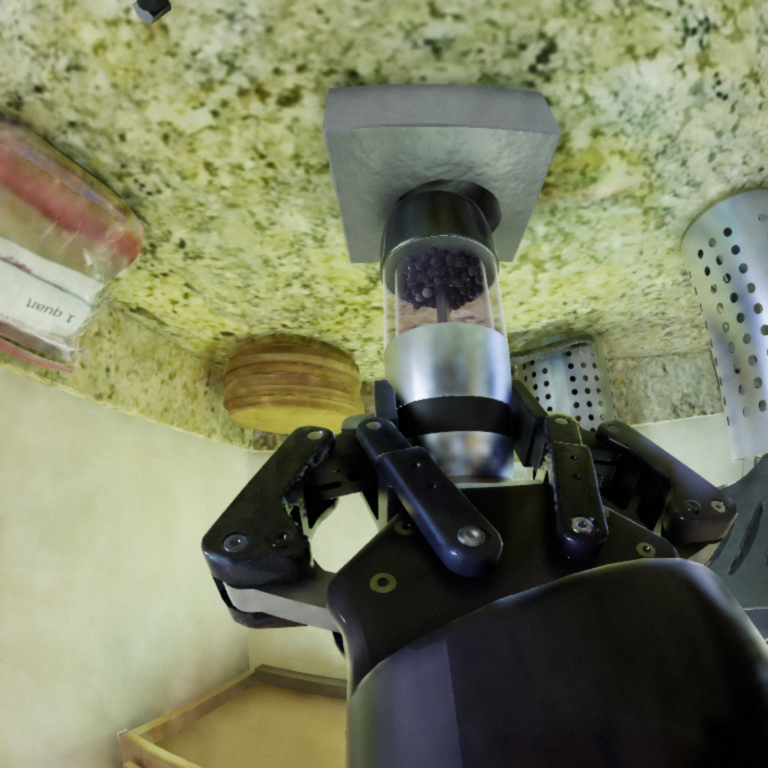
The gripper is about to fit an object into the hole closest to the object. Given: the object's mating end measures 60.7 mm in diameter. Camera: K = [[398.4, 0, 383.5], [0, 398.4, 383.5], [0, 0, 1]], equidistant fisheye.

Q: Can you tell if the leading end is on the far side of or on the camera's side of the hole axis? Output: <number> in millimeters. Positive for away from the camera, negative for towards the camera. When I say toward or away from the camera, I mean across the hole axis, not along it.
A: 1.4
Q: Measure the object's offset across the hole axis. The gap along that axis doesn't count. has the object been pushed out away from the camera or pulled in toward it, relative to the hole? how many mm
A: pushed out away from the camera, 1.4 mm
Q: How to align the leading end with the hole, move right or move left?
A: right
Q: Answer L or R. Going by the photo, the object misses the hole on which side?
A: L
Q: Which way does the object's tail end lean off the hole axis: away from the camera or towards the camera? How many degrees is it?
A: towards, 5°
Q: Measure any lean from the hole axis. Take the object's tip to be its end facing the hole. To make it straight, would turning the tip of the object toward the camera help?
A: Yes
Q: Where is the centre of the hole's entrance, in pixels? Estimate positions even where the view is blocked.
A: (446, 218)
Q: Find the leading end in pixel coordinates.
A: (435, 225)
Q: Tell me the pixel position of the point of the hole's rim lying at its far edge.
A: (449, 250)
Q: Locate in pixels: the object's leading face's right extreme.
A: (483, 221)
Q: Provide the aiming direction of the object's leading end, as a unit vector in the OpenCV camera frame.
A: [0.00, -0.92, 0.39]
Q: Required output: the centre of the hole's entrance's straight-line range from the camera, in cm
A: 22.6 cm
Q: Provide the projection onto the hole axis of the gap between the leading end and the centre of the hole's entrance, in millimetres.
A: 3.1 mm
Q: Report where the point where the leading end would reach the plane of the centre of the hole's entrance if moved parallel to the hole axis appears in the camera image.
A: (434, 221)
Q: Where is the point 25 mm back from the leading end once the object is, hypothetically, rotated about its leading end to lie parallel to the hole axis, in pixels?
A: (438, 262)
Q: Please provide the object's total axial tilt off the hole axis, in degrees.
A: 5°
